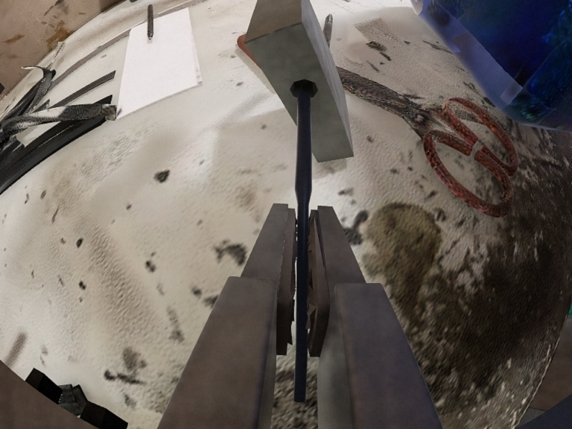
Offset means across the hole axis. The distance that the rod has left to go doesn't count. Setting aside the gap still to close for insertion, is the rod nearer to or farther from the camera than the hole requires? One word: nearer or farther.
farther
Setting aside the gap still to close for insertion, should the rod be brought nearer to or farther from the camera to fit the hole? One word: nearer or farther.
nearer
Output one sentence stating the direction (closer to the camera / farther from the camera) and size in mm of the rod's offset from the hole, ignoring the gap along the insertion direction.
The rod is 1.7 mm farther from the camera.
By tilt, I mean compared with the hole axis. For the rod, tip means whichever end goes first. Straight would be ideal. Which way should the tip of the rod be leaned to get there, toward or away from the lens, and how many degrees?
Toward the lens, 7°
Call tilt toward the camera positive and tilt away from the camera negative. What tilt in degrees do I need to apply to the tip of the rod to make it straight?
+7°
